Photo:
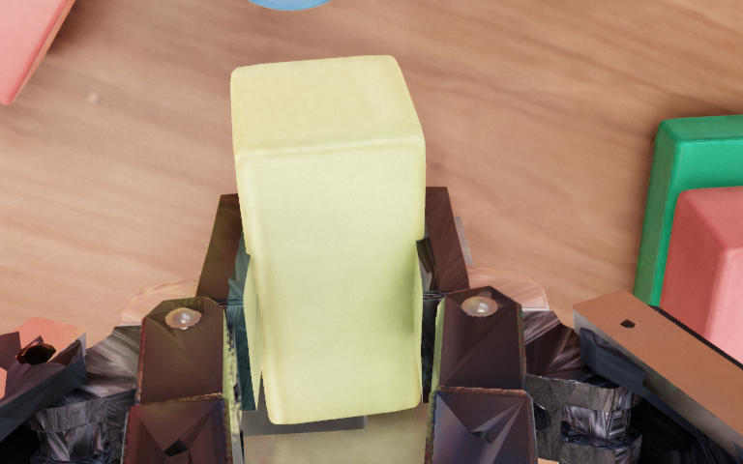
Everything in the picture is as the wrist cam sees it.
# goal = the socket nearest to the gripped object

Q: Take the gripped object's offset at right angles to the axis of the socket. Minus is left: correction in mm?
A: -9.7 mm

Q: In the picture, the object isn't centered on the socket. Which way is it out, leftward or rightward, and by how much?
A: Rightward, 9.7 mm

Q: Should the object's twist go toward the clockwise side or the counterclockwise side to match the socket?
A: clockwise

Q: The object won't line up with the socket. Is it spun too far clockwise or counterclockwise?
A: It's spun 5° too far counterclockwise.

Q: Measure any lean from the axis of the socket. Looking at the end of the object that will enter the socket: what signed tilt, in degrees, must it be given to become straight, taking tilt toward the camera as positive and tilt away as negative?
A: 7°

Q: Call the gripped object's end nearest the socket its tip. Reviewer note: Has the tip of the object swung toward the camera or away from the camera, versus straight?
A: The tip has swung 7° away from the camera.

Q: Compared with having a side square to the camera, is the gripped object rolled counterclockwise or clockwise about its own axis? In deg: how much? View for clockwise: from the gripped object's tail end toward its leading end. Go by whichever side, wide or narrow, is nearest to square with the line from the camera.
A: 4 deg counterclockwise

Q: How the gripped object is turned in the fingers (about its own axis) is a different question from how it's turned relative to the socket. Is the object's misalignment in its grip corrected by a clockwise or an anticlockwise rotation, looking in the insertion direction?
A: Clockwise

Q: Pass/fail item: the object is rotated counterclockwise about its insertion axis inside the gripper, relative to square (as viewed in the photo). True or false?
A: True

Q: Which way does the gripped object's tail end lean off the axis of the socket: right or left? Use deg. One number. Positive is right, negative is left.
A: 0

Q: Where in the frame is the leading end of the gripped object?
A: (337, 364)

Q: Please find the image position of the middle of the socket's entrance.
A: (290, 381)

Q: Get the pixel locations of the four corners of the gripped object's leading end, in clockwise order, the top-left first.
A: (261, 322), (396, 307), (422, 411), (269, 430)

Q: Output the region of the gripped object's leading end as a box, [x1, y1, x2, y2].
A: [261, 307, 422, 430]

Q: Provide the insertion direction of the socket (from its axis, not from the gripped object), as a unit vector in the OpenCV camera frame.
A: [0.03, 0.86, 0.51]

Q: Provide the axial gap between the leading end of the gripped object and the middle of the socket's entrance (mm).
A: 3.7

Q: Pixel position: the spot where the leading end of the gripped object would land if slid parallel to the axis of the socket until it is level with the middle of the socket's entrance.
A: (338, 378)

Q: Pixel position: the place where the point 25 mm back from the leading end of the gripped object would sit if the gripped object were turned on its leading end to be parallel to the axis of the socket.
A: (331, 260)

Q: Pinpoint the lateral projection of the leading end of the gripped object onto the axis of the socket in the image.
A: (289, 366)

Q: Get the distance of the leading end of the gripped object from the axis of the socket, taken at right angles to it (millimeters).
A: 9.7
